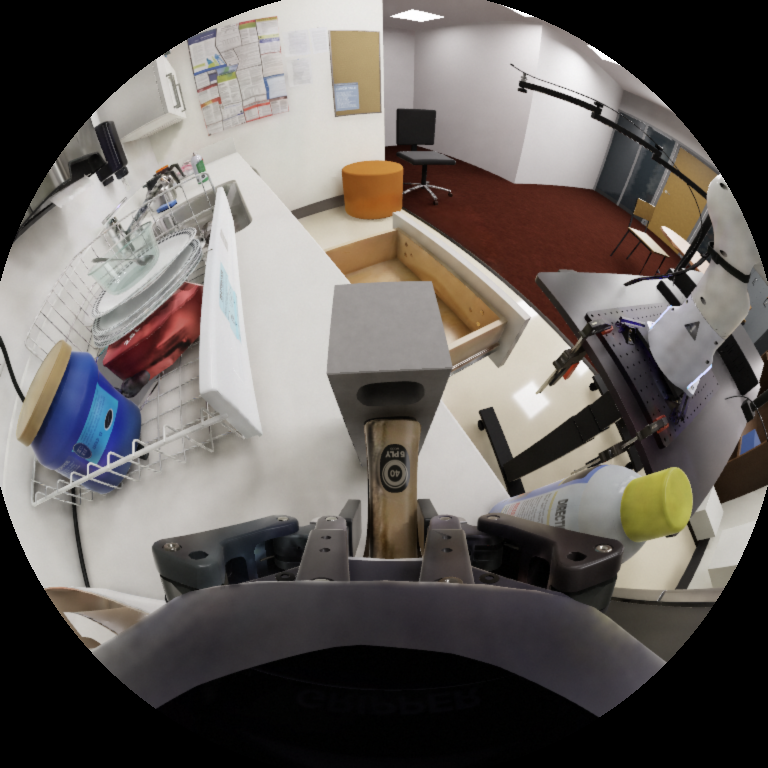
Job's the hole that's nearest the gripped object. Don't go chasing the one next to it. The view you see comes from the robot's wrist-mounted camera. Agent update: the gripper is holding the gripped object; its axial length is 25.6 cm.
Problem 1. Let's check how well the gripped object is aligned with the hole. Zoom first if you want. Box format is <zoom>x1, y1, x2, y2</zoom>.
<zoom>240, 310, 520, 590</zoom>
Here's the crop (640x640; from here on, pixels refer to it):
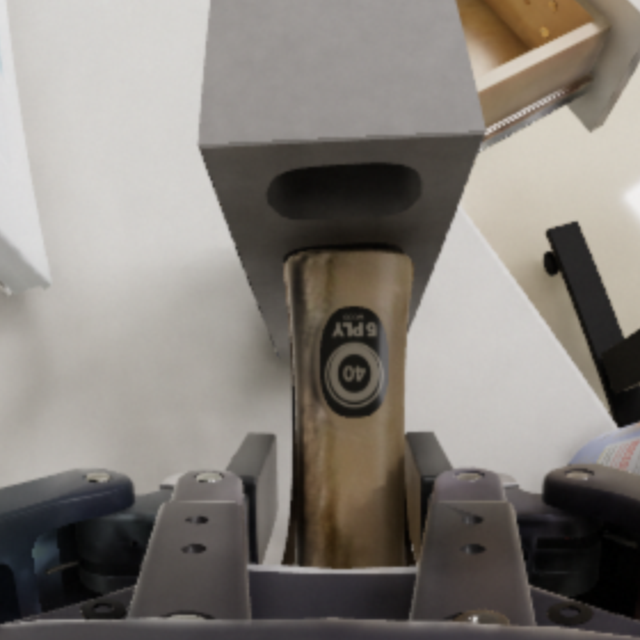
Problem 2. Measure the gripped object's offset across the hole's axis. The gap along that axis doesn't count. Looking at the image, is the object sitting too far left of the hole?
No
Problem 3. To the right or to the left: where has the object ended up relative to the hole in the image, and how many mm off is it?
To the right, 1.5 mm
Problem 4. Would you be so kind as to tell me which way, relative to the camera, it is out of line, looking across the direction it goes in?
Toward the camera
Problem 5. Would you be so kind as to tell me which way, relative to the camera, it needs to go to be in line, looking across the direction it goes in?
Away from the camera
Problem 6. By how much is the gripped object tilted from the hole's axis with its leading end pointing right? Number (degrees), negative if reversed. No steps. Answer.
4
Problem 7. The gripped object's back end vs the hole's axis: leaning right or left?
Left
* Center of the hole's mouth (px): (343, 262)
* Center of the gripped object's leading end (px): (349, 263)
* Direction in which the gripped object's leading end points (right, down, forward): [0.02, -0.87, 0.50]
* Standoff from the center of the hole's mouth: 4.8 mm
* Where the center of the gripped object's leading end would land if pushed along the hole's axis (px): (347, 246)
